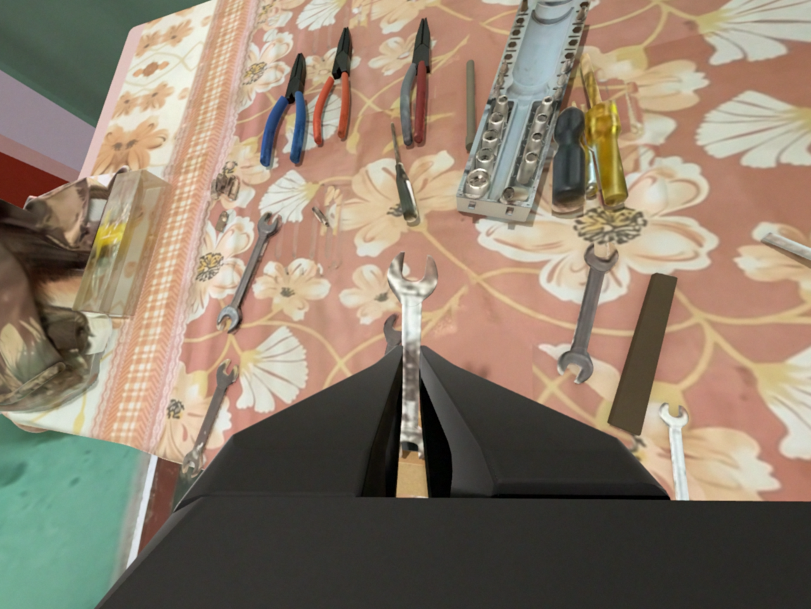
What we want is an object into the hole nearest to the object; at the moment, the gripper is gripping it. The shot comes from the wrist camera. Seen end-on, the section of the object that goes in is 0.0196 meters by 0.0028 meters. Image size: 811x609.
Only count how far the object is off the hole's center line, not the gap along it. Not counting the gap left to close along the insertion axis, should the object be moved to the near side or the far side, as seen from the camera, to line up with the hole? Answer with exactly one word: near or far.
far
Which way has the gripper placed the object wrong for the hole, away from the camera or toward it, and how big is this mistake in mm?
Toward the camera, 12 mm.
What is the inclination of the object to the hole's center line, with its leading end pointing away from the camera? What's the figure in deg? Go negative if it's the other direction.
9
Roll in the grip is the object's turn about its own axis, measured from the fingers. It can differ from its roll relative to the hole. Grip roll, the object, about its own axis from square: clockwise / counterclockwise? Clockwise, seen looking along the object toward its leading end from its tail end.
clockwise
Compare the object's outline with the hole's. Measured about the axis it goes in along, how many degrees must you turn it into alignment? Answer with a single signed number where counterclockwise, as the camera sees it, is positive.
-7 degrees
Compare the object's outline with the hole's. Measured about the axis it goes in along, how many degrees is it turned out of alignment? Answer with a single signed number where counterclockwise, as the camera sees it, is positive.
+7 degrees
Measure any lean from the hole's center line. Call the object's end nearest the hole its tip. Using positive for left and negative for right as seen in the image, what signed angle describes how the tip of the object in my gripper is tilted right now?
5°
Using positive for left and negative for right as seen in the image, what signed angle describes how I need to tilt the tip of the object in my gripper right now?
-5°
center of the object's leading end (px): [409, 456]
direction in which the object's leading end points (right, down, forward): [-0.02, 0.94, 0.34]
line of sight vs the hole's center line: 49°
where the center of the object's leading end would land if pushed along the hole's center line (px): [410, 462]
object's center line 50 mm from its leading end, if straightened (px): [401, 364]
